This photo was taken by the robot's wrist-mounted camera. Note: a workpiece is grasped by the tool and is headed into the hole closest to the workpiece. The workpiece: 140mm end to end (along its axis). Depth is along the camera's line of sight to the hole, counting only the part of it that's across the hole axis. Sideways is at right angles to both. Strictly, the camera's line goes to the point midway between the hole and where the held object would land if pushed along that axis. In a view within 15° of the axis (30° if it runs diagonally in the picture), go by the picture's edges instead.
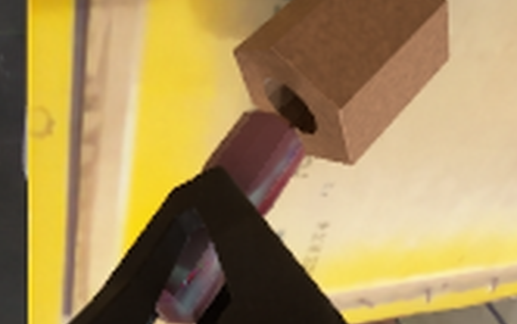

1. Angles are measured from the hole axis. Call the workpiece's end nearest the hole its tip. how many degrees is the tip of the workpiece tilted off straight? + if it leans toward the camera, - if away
-9.6°

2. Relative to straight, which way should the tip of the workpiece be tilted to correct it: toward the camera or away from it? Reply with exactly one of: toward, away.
toward

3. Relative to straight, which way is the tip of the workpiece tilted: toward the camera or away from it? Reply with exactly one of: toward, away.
away

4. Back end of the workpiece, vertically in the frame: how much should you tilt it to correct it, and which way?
9.0°, up

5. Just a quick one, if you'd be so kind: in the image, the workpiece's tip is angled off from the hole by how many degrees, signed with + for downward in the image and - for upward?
-9.0°

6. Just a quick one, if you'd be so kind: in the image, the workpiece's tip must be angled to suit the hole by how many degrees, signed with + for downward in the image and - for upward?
+9.0°
